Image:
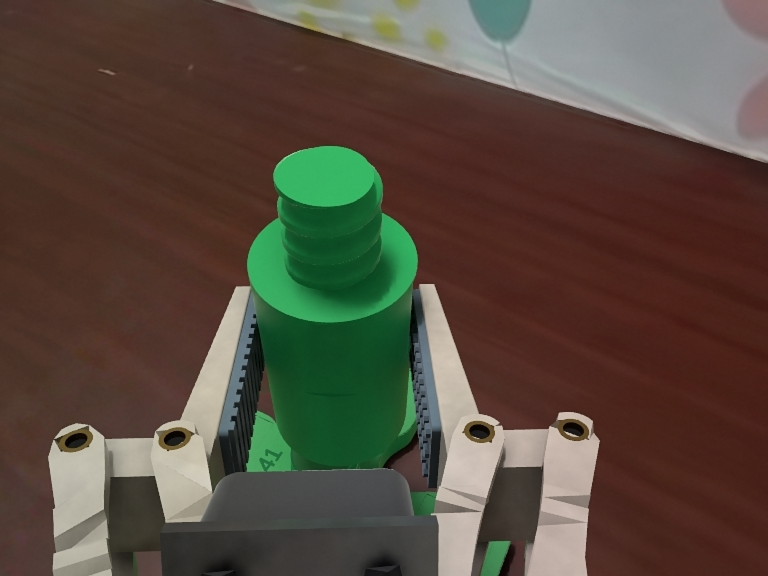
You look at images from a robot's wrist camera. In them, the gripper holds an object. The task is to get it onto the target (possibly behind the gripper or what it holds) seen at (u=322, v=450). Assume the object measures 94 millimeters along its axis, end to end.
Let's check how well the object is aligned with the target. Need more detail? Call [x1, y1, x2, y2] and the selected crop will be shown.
[160, 226, 510, 576]
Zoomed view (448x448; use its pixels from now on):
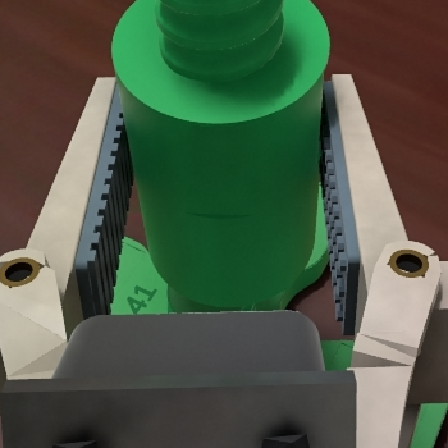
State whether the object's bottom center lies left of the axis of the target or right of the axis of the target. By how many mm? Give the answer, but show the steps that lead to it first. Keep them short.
Bottom at (231, 230), target at (207, 287)
Gap along the axis ≈ 19.2 mm
Pushed straight on, it lands at (235, 270)
Its miss has a component of 29.9 px right
Scale that way ≈ 3.79 px/mm
Offset = 29.9 / 3.79 = 7.9 mm
Answer: Right, 7.9 mm
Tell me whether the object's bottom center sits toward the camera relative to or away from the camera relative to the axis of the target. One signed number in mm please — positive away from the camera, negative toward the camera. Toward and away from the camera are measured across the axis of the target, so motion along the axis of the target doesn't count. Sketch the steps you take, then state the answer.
Bottom at (231, 230), target at (207, 287)
Gap along the axis ≈ 19.2 mm
Pushed straight on, it lands at (235, 270)
Its miss has a component of 12.9 px away from the camera
Scale that way ≈ 3.34 px/mm
Offset = 12.9 / 3.34 = 3.9 mm
Answer: 3.9
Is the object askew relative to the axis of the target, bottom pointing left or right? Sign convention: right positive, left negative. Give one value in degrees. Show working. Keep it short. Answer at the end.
Bottom at (231, 230)
50 mm back along its center line: (224, 98)
If it were straight, that would be at (217, 98)
The difference has a component of 6.4 px right
At about 4.82 px/mm, that's 6.4 / 4.82 = 1.3 mm
Its tail end leans asin(1.3 / 50) = 1° that way, so its bottom points left
Answer: -1
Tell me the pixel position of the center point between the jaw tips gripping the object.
(226, 115)
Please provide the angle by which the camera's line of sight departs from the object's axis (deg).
33°
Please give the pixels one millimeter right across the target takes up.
3.8
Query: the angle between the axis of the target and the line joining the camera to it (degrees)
30°
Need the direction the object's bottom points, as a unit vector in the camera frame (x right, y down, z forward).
[-0.02, 0.68, 0.73]
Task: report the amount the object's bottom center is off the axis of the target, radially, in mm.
8.8 mm
